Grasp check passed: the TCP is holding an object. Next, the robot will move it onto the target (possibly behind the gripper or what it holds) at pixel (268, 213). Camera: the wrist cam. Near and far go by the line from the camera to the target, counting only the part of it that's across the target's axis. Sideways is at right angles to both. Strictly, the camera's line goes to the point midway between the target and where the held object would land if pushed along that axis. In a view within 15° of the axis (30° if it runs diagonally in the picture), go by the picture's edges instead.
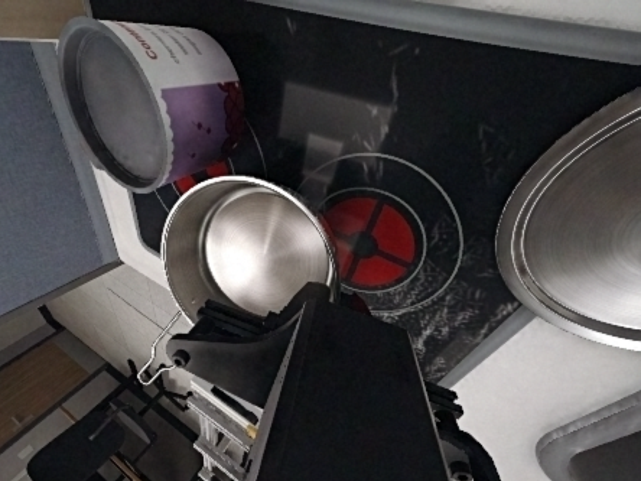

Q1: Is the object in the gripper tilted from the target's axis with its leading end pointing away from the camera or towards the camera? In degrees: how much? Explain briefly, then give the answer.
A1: Leading end at (263, 260)
30 mm back along its center line: (240, 279)
If it were straight, that would be at (231, 288)
The difference has a component of 10.0 px towards the camera
At about 1.17 px/mm, that's 10.0 / 1.17 = 8.5 mm
Its rear end leans asin(8.5 / 30) = 16° that way, so its leading end points away from the camera
So: Away, 16°
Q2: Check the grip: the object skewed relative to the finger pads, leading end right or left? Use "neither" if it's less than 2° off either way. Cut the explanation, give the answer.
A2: Right
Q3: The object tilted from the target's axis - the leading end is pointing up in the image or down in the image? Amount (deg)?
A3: Down, 2°
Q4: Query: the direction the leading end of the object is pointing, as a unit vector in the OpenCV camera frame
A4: [0.36, -0.38, 0.86]
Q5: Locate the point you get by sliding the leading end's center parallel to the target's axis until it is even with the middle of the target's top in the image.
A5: (280, 244)
